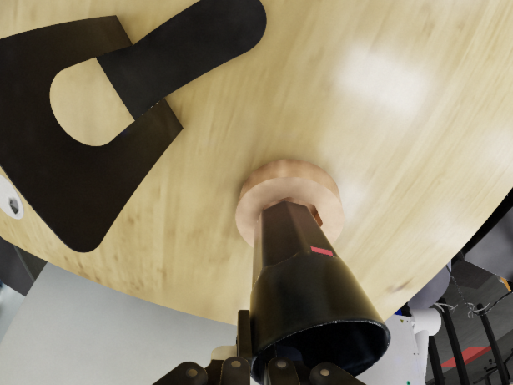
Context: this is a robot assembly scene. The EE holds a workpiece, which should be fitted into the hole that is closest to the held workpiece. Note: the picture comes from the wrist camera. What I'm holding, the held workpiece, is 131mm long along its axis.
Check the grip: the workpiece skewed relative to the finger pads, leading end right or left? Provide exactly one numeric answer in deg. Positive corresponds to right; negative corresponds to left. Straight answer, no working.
-2.9
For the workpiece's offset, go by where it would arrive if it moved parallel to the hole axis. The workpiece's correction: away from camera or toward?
Away from the camera.
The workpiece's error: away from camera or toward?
Toward the camera.
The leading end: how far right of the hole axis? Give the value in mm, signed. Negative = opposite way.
-4
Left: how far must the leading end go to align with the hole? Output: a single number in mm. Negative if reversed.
-4
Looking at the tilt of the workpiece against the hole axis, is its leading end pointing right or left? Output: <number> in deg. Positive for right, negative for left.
-10.4
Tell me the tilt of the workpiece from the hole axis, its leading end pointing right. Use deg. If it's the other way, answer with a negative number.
-10.4
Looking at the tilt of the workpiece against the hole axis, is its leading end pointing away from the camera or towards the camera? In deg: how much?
away, 8.9°
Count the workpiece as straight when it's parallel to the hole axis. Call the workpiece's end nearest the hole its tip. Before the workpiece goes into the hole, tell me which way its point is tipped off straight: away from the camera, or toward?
Away
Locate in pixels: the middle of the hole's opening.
(289, 223)
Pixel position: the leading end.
(284, 226)
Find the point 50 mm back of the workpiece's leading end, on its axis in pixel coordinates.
(295, 264)
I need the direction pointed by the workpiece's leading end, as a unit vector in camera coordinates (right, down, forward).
[-0.16, -0.49, 0.86]
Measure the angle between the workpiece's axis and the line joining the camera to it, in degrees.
35.0°
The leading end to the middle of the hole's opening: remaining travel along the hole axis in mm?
8 mm
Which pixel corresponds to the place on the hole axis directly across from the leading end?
(289, 229)
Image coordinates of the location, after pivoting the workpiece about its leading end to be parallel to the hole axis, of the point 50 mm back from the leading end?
(282, 272)
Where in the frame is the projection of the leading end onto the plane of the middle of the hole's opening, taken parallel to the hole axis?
(285, 220)
